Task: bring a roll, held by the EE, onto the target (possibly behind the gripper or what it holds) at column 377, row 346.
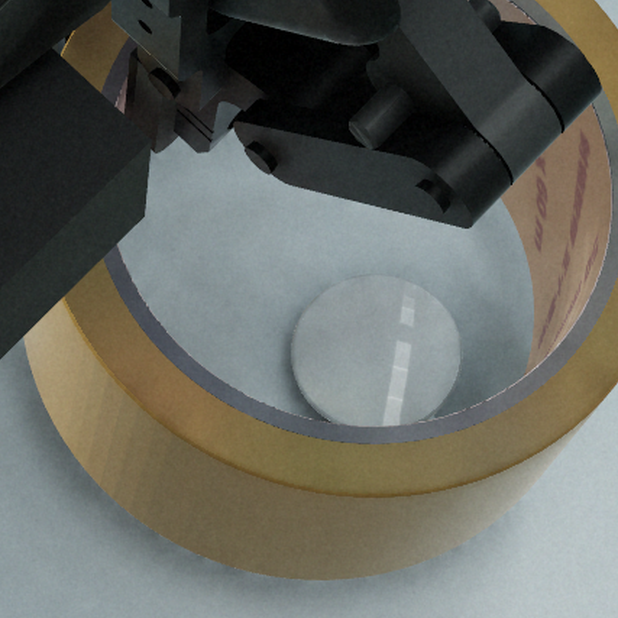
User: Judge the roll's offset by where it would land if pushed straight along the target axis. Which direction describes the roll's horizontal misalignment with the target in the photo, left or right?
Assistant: Left

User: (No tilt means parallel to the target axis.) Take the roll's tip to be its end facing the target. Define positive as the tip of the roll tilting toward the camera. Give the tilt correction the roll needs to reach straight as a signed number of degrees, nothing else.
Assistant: 3.7

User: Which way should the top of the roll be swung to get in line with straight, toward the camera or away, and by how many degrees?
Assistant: Away from the camera, 3.7°

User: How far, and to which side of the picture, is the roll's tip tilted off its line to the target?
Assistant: 7.2° to the left
